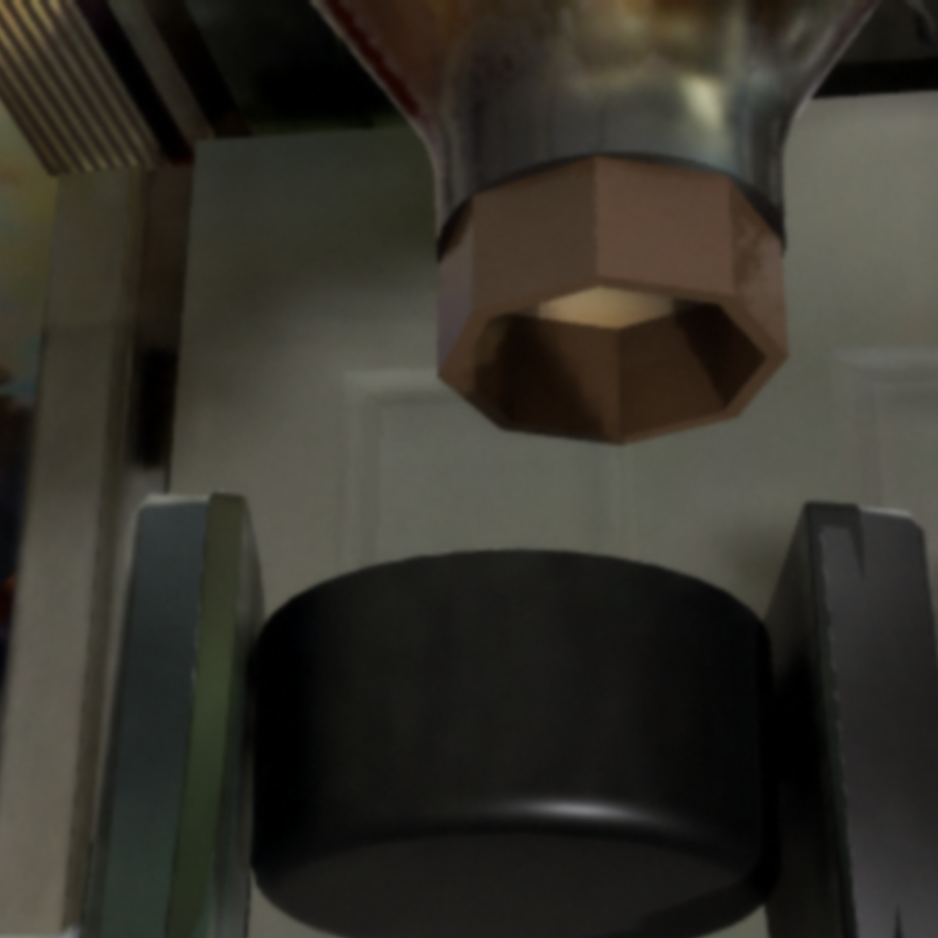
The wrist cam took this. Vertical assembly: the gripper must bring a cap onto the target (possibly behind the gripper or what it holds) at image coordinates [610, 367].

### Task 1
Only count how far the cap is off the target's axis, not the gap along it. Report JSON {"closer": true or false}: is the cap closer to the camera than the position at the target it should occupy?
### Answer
{"closer": true}
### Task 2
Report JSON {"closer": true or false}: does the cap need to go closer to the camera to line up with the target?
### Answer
{"closer": false}
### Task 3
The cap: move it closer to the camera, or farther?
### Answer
Farther
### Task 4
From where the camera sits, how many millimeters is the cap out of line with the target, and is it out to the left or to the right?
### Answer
7 mm, to the left
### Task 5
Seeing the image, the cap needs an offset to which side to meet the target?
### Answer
The right
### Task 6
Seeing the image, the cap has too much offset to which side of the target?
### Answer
The left
